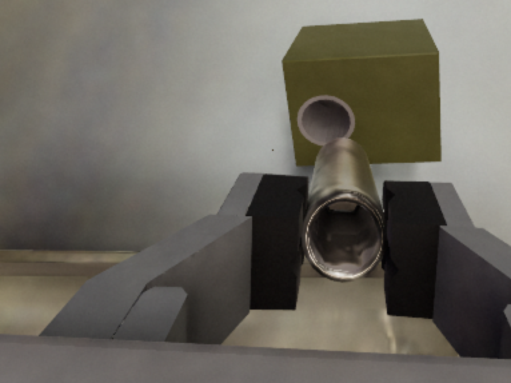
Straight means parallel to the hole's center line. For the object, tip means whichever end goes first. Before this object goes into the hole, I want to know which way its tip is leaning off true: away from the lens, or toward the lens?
Away from the lens
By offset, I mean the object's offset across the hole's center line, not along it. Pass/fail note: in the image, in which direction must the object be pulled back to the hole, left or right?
Left
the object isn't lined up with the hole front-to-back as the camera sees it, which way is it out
forward, toward the camera
